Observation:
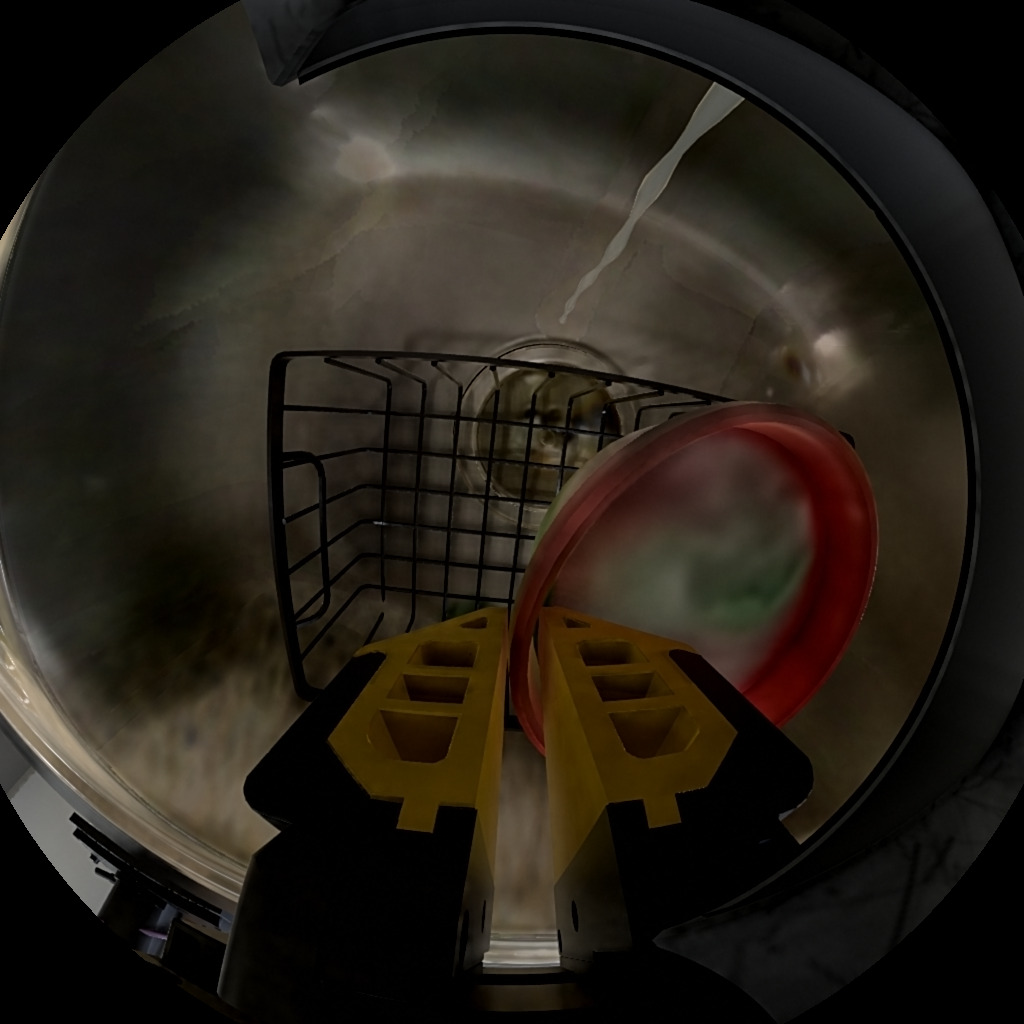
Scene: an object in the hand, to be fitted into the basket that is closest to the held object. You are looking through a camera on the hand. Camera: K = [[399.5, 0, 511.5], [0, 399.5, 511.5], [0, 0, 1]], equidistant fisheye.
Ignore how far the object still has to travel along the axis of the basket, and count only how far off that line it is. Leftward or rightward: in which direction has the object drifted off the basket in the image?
Rightward

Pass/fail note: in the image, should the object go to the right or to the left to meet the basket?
To the left

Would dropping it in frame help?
Yes

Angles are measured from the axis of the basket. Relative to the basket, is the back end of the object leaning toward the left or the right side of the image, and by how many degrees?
Toward the right side, 3 degrees

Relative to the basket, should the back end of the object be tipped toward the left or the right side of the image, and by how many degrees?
Toward the left side, 3 degrees

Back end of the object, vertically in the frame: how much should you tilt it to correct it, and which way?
2°, up

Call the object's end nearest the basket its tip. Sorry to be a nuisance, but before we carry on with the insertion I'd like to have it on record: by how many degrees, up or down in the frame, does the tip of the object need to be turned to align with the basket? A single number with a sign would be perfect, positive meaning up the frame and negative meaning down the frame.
-2°
